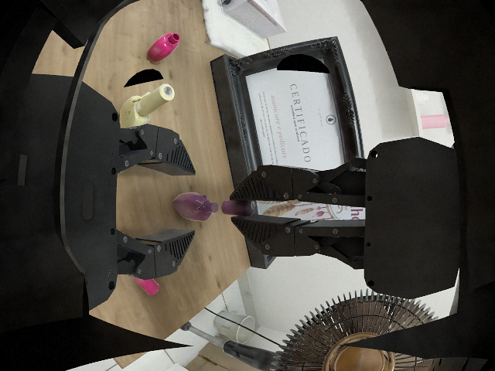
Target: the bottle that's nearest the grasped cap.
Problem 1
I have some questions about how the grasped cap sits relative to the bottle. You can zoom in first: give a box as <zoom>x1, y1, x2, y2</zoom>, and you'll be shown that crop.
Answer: <zoom>180, 170, 280, 270</zoom>
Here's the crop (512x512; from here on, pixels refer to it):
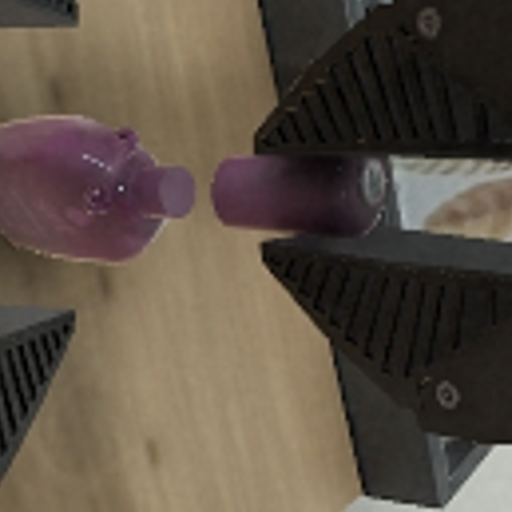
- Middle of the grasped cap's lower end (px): (231, 192)
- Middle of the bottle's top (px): (178, 192)
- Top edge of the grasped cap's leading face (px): (232, 155)
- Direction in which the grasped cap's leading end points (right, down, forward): [-0.86, 0.05, 0.51]
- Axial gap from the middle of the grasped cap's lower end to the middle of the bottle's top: 15.1 mm
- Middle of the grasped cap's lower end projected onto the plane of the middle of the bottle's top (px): (178, 191)
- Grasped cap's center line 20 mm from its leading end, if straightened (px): (310, 192)
